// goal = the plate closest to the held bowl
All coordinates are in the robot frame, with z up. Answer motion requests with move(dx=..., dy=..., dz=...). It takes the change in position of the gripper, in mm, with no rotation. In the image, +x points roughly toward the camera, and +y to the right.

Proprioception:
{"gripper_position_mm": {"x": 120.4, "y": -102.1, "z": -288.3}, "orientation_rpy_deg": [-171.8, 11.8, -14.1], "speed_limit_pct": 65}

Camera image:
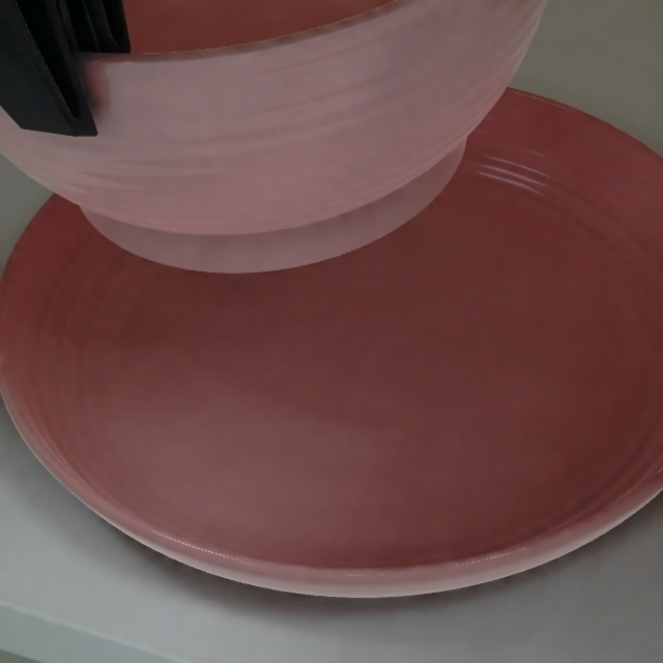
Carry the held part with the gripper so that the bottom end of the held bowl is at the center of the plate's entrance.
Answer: move(dx=22.0, dy=25.1, dz=-22.7)
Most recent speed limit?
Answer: 65%
